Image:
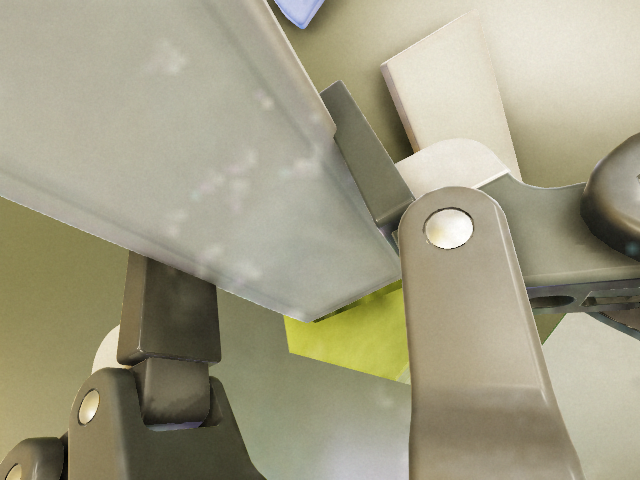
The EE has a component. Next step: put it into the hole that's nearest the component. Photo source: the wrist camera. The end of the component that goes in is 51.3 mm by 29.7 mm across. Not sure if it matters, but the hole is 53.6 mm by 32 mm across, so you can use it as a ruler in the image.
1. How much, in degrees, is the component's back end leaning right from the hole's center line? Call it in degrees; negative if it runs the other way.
-1
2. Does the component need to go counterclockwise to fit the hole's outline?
No
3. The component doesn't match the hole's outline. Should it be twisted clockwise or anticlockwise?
clockwise
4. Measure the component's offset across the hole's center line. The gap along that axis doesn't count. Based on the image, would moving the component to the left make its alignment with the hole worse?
Yes
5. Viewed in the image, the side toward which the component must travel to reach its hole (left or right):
Right
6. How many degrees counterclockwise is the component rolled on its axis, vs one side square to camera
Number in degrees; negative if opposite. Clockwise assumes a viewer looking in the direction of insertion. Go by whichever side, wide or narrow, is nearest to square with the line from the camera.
-23
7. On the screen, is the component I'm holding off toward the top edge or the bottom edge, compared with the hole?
bottom
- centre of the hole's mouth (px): [357, 268]
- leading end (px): [348, 269]
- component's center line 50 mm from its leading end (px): [283, 210]
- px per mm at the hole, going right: 2.2
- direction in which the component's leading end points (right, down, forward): [0.45, 0.43, 0.78]
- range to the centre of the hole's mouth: 13.5 cm
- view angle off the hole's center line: 29 degrees
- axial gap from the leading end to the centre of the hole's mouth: 7 mm
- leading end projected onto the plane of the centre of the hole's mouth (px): [353, 275]
